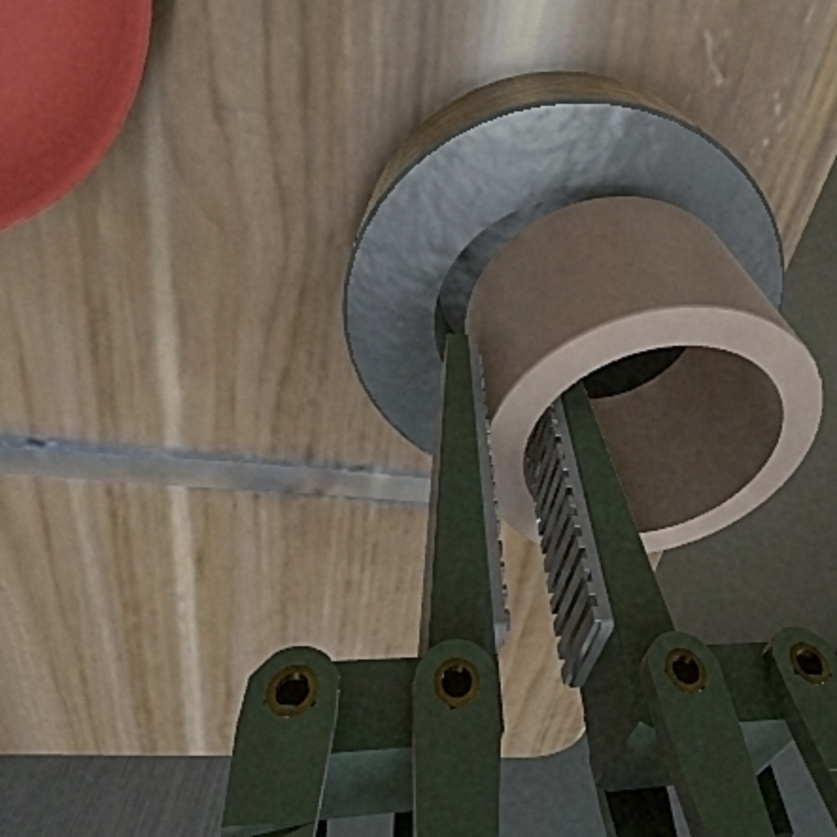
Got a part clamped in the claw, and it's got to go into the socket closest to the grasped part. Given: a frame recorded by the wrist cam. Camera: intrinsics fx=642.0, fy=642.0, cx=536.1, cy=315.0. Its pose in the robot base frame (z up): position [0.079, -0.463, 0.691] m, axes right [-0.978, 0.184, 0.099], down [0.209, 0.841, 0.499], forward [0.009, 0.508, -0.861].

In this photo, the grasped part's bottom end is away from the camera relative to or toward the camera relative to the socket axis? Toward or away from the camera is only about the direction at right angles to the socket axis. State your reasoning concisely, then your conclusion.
Leading end at (602, 321), socket at (569, 326)
Gap along the axis ≈ 9.9 mm
Pushed straight in, it lands at (596, 305)
Its miss has a component of 11.7 px toward the camera
Scale that way ≈ 2.81 px/mm
Offset = 11.7 / 2.81 = 4.2 mm
Answer: toward

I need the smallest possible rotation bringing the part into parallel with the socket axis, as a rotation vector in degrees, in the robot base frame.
[6, 2, 0]

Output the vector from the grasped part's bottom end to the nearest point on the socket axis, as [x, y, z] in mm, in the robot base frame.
[9.1, 5.3, 0.0]

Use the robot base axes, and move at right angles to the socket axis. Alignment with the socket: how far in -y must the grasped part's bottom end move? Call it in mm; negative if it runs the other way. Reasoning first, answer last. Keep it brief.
Move right ≈ -9.6 mm, along [-0.99, -0.12, 0.00]
Move away from the camera ≈ 4.2 mm, along [-0.12, 0.99, 0.00]
y: -9.6 × -0.12 + 4.2 × 0.99 = 5.3 mm
Answer: -5.3

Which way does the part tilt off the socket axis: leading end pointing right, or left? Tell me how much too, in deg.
1 degree left

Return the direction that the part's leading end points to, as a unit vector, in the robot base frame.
[0.04, -0.10, -0.99]

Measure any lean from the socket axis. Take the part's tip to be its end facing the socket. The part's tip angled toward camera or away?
toward

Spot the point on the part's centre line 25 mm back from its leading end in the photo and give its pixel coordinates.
(625, 378)

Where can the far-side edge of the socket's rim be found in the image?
(602, 423)

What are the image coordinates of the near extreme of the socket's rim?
(528, 205)

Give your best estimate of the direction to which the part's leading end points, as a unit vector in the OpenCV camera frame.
[-0.15, -0.57, 0.81]

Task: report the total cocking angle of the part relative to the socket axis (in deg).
6
